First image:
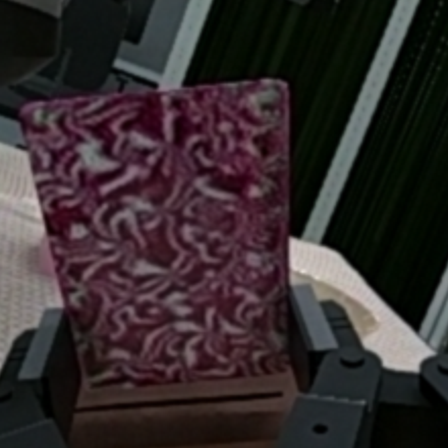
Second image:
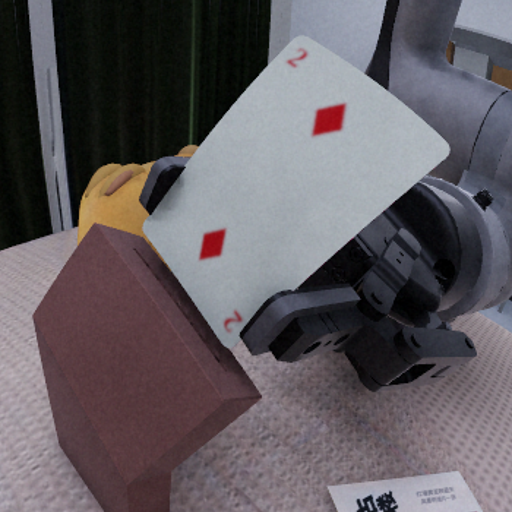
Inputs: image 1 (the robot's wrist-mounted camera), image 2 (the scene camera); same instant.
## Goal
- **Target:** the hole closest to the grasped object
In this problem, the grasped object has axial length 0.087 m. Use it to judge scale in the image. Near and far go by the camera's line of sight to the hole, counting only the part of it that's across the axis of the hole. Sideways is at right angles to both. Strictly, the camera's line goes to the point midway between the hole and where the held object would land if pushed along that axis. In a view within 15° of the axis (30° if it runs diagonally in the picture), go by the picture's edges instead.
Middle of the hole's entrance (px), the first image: (179, 402)
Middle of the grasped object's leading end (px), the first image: (187, 381)
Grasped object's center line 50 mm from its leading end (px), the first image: (170, 234)
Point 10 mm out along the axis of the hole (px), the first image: (177, 380)
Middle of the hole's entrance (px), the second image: (176, 303)
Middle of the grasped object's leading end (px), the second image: (181, 283)
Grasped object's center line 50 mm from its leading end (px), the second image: (284, 168)
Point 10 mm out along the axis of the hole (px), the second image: (196, 282)
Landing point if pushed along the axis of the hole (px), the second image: (168, 296)
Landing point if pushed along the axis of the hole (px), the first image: (188, 395)

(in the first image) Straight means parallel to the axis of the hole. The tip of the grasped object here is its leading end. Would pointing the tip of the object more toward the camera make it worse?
Yes

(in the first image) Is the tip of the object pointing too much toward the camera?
Yes

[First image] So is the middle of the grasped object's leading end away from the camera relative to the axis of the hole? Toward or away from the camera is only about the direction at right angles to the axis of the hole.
Yes

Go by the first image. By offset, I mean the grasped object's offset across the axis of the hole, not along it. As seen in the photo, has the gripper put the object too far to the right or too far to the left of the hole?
It has put it too far to the right.

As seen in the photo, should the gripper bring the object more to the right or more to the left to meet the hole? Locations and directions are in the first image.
It should bring it more to the left.

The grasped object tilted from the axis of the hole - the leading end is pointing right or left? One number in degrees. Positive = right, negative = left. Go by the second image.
2

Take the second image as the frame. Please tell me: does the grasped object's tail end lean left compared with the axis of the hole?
Yes
